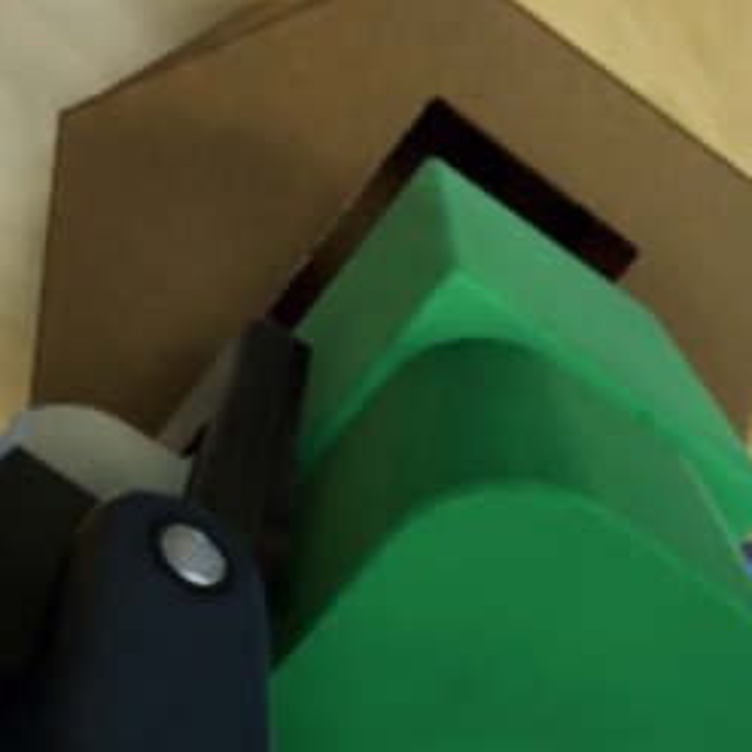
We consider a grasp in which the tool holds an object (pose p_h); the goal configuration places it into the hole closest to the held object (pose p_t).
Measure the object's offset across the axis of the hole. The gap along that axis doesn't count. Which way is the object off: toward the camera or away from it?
Away from the camera, 5.6 mm.

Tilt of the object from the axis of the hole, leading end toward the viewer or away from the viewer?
toward

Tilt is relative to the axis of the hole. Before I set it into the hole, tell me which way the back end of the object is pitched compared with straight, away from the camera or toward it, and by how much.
Away from the camera by 9.4°

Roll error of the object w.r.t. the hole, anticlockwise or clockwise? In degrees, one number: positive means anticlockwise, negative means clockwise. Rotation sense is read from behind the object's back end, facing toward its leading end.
1.1

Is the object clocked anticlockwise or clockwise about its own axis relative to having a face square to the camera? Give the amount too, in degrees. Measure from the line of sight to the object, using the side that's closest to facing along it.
clockwise, 35.0°

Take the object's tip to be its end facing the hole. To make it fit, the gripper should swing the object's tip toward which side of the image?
Right

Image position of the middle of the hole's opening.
(380, 365)

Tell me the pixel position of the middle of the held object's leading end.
(374, 439)

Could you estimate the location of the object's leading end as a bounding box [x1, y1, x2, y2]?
[124, 153, 656, 683]

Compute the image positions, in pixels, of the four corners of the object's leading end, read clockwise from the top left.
(430, 153), (656, 316), (326, 683), (124, 548)

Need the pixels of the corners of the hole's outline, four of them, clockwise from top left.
(435, 92), (642, 251), (329, 621), (141, 470)

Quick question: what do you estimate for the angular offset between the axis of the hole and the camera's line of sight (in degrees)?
14.6°

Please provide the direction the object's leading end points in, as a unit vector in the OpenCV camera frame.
[0.10, -0.26, 0.96]

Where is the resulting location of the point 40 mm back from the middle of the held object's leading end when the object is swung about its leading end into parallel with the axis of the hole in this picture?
(347, 604)

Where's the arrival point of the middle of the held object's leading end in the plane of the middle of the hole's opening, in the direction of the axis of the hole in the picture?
(379, 408)
